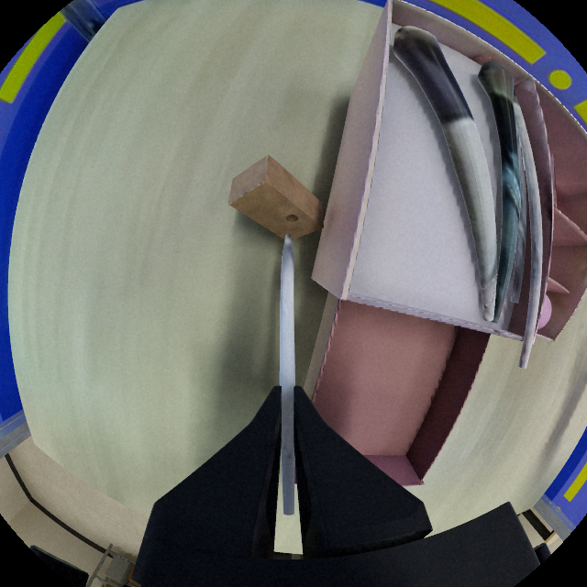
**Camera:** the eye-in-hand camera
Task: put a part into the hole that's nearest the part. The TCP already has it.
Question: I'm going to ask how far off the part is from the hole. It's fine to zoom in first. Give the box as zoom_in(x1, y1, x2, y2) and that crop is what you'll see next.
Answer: zoom_in(270, 200, 370, 300)
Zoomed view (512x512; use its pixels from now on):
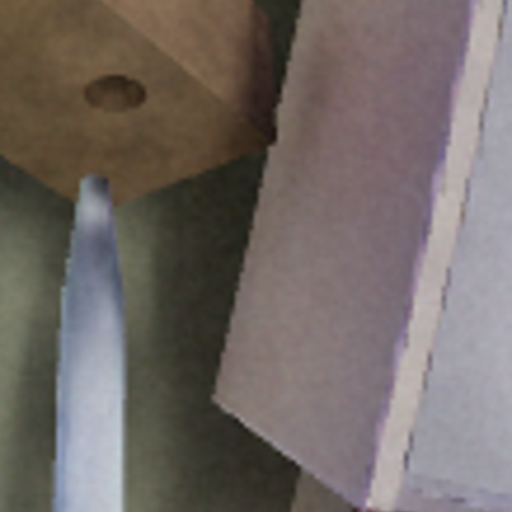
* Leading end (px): [95, 183]
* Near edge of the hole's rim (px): [115, 75]
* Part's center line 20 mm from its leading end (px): [93, 337]
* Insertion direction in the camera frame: [0.01, -0.94, 0.33]
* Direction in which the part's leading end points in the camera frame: [0.00, -0.91, 0.42]
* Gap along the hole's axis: 6.6 mm
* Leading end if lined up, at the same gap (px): [114, 144]
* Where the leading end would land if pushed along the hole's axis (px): [96, 134]

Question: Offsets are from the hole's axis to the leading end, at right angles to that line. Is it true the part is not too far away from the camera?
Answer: No

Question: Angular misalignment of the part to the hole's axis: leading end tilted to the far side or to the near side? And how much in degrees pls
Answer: 6° to the far side

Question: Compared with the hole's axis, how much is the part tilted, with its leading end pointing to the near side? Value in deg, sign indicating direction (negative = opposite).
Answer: -6

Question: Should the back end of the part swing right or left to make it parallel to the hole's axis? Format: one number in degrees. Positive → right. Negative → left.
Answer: -1

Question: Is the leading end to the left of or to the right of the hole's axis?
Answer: Left

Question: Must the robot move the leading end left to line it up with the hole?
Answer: No
